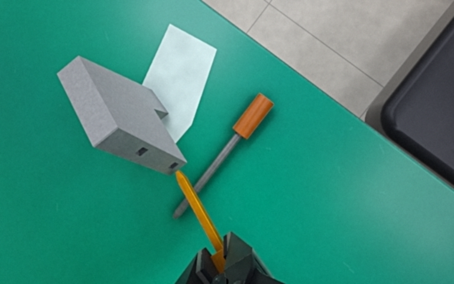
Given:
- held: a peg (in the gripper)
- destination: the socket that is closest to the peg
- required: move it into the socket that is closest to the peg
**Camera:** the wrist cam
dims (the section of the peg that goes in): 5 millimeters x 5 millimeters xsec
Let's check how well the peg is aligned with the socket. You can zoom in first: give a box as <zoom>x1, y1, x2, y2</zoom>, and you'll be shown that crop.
<zoom>120, 130, 220, 230</zoom>
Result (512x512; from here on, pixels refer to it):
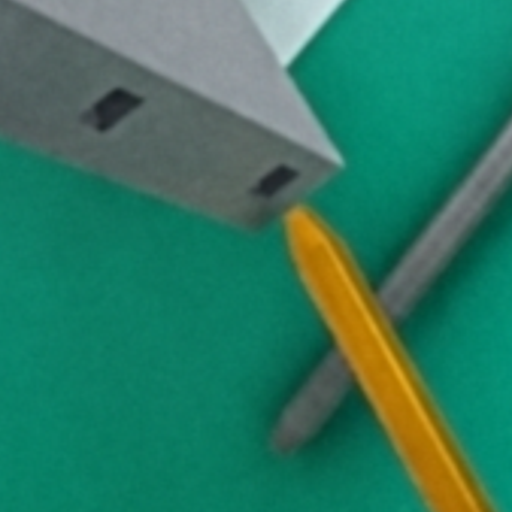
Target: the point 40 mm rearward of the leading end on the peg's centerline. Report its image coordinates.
[458, 501]
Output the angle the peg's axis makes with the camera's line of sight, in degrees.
72°
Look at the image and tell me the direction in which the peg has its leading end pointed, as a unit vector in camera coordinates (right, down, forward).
[-0.51, -0.80, 0.31]
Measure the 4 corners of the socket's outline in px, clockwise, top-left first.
[244, 191], [281, 163], [301, 173], [265, 200]
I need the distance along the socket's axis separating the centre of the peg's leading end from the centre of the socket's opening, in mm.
4.7 mm
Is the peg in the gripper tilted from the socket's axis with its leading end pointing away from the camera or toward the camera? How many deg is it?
toward, 6°
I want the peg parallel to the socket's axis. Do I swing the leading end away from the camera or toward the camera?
away
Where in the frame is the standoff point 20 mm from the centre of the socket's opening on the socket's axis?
[353, 314]
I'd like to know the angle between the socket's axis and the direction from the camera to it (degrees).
65°
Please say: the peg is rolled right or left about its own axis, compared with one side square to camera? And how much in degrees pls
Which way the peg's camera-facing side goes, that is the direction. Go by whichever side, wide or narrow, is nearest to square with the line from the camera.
Can't tell exactly from this view: somewhere between 46° left and 12° left. I'd look again from closer, or from another side.
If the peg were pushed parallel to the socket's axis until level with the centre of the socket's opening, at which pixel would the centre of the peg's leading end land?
[276, 180]
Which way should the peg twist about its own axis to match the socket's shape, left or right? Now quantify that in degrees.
Can't tell exactly from this view: probably between 9° left and 26° right. I'd look again from closer, or from another side.
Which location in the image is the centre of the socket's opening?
[273, 182]
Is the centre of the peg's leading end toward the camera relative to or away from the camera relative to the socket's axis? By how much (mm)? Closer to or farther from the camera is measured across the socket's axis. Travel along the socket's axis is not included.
toward, 0.1 mm
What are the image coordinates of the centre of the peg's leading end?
[295, 210]
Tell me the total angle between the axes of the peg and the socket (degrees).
6°
